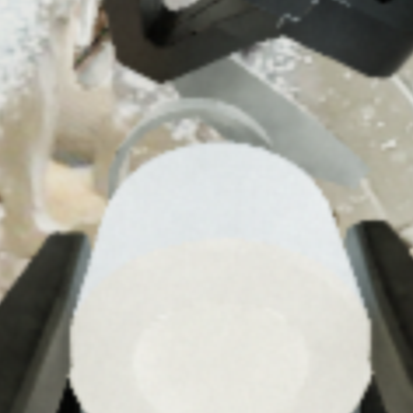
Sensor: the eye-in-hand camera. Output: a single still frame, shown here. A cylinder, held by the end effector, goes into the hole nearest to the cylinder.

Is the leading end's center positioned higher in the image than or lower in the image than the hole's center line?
Higher
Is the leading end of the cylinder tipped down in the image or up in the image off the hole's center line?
Up
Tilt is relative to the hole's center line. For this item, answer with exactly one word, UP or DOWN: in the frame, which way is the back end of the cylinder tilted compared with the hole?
DOWN
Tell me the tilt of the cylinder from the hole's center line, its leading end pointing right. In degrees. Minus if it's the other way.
-1
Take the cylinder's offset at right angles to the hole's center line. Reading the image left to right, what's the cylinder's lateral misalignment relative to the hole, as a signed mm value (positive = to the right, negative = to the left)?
+6 mm
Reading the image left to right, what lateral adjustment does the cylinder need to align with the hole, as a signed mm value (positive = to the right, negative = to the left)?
-6 mm
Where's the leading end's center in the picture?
(217, 244)
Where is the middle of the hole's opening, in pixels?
(194, 193)
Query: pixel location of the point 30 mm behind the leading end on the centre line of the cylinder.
(220, 362)
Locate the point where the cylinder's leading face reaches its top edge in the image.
(218, 138)
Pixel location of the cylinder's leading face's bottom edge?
(217, 337)
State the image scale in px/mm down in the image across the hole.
4.2
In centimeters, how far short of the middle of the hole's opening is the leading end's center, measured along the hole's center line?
Can't tell exactly from nearly end-on: roughly 5.2 to 7.1 cm. A look from the side would settle it.
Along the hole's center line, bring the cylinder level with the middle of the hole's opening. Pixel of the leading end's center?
(219, 167)
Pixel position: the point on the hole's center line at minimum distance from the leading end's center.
(179, 282)
